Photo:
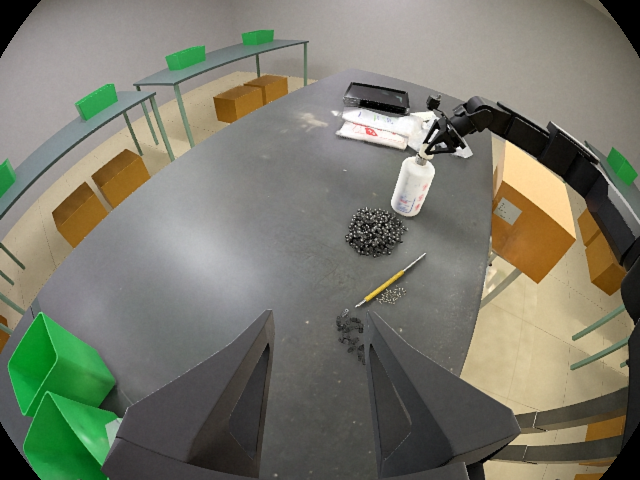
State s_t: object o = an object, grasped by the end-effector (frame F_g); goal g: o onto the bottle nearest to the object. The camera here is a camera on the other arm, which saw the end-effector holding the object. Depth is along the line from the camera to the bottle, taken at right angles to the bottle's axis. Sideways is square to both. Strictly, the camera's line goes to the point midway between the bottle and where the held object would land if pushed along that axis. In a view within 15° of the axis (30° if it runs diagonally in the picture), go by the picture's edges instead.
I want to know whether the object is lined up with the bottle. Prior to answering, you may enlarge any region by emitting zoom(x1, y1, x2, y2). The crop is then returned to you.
zoom(390, 90, 490, 190)
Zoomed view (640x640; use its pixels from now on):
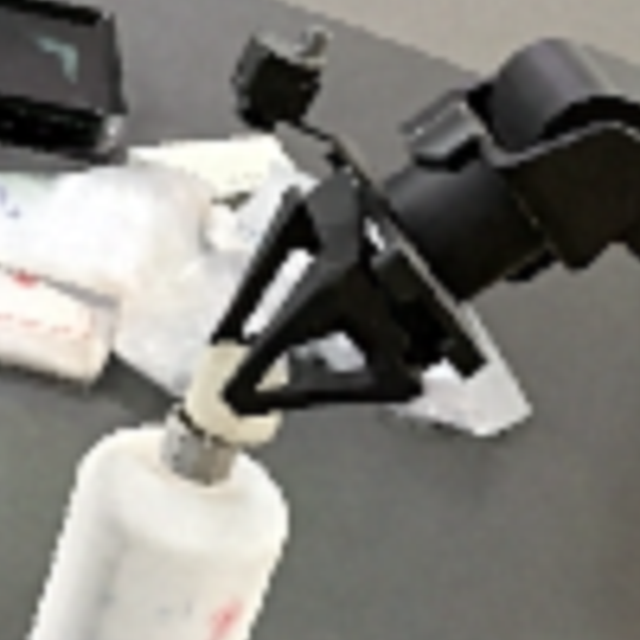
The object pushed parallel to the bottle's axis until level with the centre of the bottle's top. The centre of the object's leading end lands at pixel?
(227, 425)
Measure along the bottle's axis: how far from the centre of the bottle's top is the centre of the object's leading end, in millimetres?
Hard to tell from this far: roughly 0 to 64 mm. A closer look would help.
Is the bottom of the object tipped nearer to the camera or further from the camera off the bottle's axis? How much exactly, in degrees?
Further, 2°
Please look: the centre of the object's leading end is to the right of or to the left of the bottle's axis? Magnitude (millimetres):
Can't tell exactly from this view: probably between 1.0 mm right and 13.0 mm right. A closer look or another angle would help.
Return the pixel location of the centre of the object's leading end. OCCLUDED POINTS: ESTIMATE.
(229, 417)
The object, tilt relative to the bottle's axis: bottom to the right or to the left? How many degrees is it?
Left, 1°
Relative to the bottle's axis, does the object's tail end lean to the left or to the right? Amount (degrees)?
Right, 1°
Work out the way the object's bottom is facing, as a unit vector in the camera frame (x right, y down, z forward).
[-0.02, 0.59, 0.81]
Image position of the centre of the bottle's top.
(207, 423)
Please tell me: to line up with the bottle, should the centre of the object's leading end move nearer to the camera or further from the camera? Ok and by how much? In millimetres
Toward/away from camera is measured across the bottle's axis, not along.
Hard to tell from this view: probably between 23.0 mm nearer and 0.0 mm. I'd look again from closer, or from another side.
